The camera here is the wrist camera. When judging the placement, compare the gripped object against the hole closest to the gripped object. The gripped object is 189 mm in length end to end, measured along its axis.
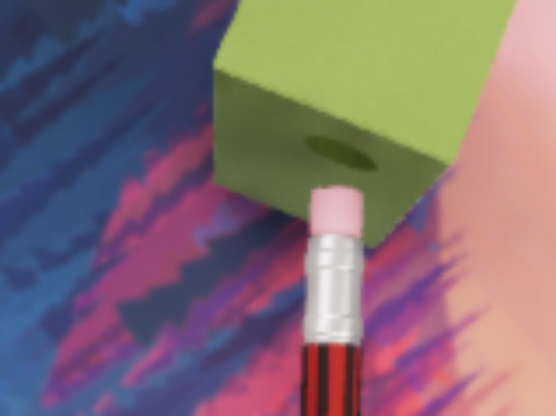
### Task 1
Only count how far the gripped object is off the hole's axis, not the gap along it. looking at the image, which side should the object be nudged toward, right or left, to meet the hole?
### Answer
left

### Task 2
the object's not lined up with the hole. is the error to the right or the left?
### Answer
to the right

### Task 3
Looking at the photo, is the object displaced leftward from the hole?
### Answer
No

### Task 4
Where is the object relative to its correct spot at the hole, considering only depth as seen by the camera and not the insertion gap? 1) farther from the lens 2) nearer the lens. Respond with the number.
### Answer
2

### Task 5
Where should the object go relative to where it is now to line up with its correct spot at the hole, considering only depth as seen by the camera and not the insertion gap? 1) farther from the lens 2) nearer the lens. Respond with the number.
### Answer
1

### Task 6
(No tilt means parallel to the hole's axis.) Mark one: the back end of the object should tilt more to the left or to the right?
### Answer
left

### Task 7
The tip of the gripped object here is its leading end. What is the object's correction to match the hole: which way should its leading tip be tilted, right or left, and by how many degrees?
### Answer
Right, 20 degrees
